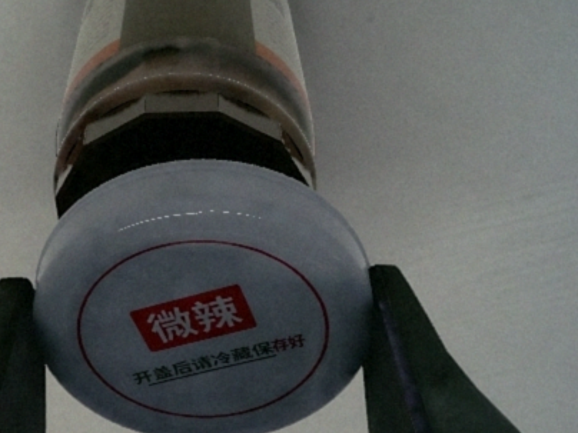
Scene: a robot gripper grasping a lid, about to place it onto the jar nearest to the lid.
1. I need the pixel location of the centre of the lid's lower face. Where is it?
(202, 295)
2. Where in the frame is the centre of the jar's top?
(184, 222)
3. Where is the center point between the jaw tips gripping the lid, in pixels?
(203, 318)
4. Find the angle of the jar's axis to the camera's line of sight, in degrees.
37
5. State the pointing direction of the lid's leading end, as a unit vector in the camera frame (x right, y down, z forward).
[0.04, -0.63, 0.78]
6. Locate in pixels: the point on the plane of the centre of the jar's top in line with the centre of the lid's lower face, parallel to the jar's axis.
(200, 213)
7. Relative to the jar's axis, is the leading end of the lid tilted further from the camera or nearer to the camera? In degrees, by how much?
1° nearer
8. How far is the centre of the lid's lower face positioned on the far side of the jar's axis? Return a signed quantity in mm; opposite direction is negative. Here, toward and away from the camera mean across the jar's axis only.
-2.5
